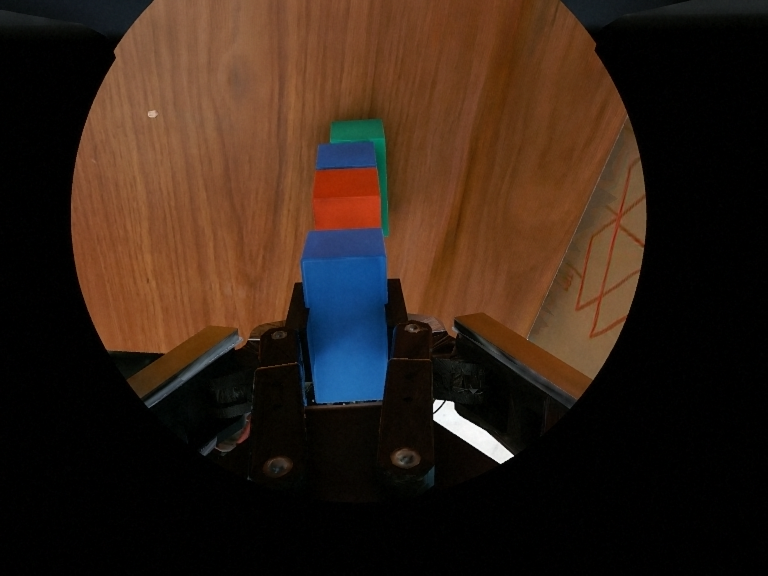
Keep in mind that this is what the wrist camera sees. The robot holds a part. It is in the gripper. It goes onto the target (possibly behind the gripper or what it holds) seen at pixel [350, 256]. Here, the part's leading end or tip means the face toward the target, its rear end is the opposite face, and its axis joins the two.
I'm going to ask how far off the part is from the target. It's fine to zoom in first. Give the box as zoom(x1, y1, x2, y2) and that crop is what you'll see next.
zoom(200, 140, 490, 430)
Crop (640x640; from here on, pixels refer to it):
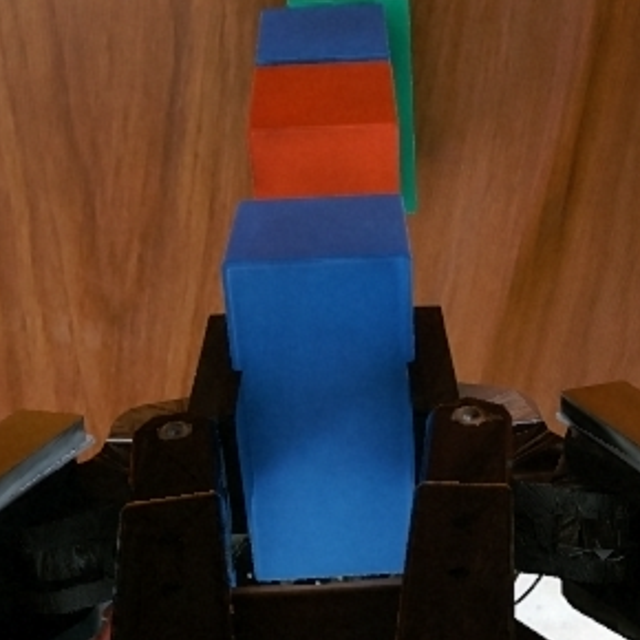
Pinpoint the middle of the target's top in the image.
(332, 257)
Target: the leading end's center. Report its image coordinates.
(329, 348)
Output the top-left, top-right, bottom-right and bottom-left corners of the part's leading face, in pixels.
(236, 198), (402, 191), (410, 479), (265, 487)
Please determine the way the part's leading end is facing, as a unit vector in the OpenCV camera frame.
[-0.06, -0.44, 0.90]
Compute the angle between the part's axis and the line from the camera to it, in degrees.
27
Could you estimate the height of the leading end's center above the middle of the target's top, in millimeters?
29.9
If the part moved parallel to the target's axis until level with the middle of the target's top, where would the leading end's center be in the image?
(329, 256)
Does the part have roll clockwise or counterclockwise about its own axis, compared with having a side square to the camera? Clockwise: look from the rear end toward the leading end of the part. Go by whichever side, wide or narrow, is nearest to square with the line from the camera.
Counterclockwise
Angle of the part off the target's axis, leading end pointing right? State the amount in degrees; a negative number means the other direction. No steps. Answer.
0
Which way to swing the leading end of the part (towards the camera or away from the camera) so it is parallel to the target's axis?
Towards
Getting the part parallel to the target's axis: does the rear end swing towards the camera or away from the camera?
Away
